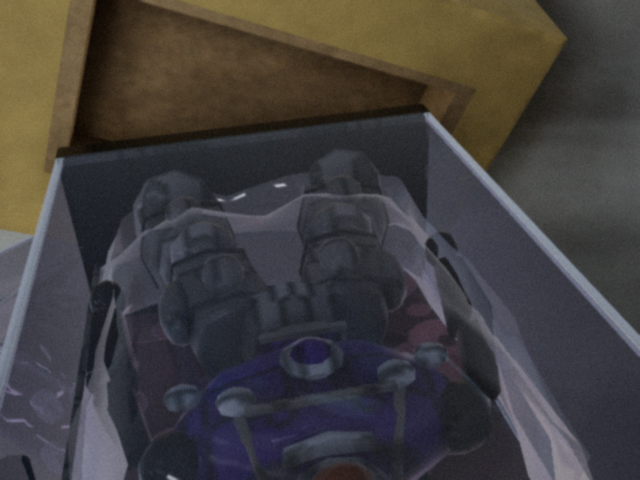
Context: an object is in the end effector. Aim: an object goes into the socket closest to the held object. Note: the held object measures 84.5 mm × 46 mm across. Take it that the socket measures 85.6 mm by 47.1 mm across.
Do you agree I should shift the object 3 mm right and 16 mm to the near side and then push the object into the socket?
No. Swing the object's back end 5 degrees left and 11 degrees to the far side, pivoting on its leading end. Turn it 22 degrees clockwise, as seen from its back end. Then make that move, and guide it straight in.

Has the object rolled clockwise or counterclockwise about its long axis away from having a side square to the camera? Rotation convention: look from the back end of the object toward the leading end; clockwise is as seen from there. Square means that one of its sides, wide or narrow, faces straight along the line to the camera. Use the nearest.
Clockwise
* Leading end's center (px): (256, 212)
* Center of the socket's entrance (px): (259, 130)
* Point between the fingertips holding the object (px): (340, 478)
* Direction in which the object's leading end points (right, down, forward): [-0.20, -0.50, 0.85]
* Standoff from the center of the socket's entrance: 12 mm
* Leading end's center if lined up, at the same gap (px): (262, 157)
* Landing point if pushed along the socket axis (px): (254, 184)
